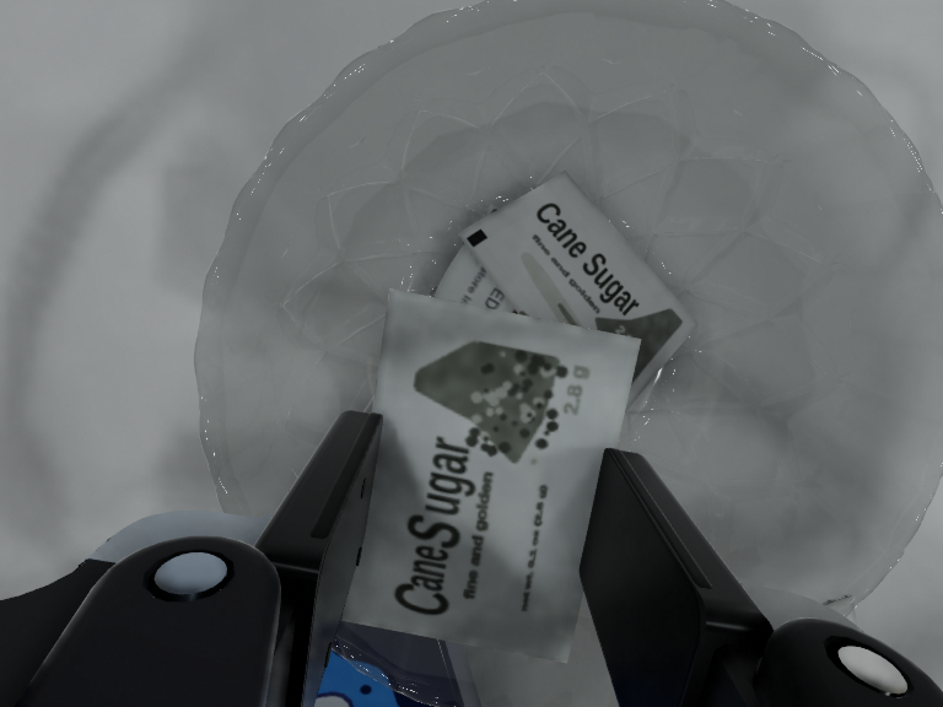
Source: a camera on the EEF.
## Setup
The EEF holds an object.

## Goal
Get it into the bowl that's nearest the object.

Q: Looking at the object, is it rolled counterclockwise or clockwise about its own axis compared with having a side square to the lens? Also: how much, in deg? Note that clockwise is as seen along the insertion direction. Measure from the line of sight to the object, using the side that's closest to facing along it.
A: 13 degrees clockwise

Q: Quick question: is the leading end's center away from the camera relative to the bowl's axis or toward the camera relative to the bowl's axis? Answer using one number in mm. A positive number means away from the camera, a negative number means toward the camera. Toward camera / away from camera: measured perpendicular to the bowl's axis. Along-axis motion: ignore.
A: 5.9

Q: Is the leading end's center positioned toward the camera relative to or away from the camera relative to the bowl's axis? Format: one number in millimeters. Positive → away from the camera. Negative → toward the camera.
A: 5.9

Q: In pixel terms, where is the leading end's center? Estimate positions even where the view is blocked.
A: (485, 488)

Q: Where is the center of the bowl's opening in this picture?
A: (581, 410)

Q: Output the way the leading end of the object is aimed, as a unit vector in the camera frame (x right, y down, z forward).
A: [0.00, -0.21, 0.98]

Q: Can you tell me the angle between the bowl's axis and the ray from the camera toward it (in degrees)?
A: 21

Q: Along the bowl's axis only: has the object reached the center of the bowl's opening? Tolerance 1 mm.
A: No

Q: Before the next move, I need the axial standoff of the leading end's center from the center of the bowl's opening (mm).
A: 5.1

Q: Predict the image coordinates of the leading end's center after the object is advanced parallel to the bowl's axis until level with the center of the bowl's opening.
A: (484, 474)
